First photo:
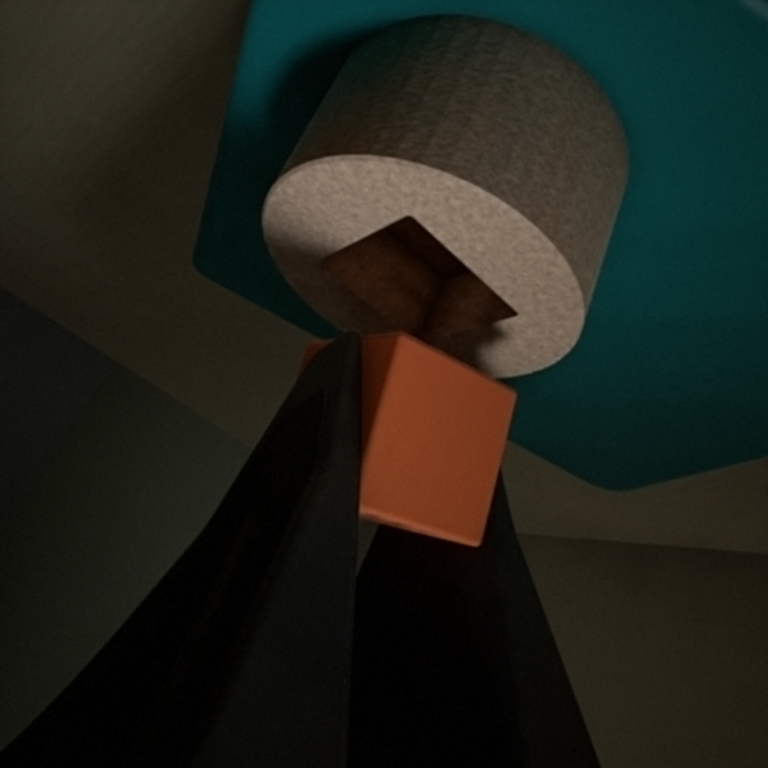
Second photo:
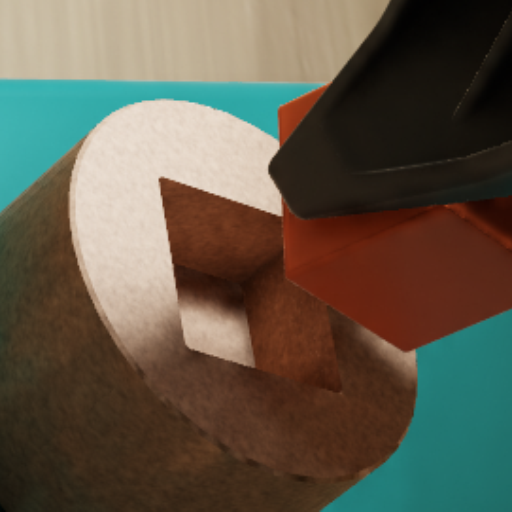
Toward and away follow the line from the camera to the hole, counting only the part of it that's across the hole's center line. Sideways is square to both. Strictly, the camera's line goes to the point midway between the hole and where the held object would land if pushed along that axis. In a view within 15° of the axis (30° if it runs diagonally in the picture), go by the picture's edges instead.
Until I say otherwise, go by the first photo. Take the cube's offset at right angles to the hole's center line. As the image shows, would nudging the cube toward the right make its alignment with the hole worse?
Yes

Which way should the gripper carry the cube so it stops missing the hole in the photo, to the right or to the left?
It should carry it to the left.

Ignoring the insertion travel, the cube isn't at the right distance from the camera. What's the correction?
Bring it closer to the camera.

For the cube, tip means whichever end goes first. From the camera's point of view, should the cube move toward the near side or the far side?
Toward the near side.

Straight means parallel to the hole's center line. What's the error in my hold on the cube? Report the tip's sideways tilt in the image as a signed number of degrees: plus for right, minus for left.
-7°

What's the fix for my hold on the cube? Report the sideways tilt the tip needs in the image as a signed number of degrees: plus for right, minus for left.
7°

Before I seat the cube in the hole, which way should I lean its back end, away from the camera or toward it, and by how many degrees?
Toward the camera, by 12 degrees.

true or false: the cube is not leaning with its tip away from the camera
true
